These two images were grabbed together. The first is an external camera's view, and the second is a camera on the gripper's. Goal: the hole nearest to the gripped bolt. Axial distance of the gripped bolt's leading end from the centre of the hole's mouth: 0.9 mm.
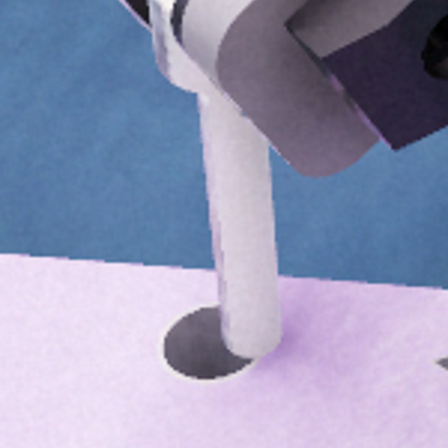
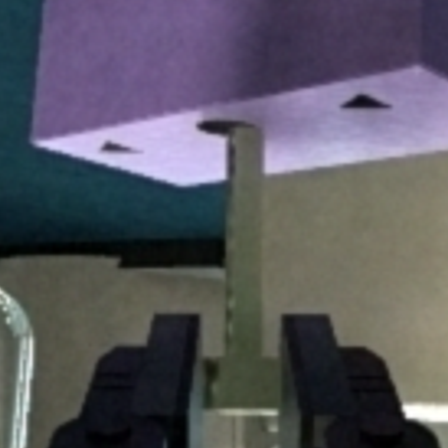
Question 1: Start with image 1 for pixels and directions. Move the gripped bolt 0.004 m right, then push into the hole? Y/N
No. That move goes the wrong way. Tilt the gripped bolt's back end 3 degrees left and 2 degrees away from the camera, pivoting on its leading end. Shift the gripped bolt 0.004 m left. Then guide it straight in.
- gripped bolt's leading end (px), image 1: (252, 337)
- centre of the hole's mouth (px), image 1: (212, 341)
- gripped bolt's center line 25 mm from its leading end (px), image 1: (234, 135)
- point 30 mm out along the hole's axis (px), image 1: (165, 92)
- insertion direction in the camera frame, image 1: [0.10, 0.81, 0.58]
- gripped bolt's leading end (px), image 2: (245, 130)
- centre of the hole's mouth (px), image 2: (227, 128)
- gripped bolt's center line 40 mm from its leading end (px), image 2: (242, 400)
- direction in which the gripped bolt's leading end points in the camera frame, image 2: [0.01, -0.98, 0.19]
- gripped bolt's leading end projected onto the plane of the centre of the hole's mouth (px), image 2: (246, 124)
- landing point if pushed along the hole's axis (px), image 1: (253, 344)
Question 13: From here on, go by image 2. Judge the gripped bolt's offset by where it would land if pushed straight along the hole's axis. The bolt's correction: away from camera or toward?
Away from the camera.
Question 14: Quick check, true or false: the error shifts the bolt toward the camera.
True
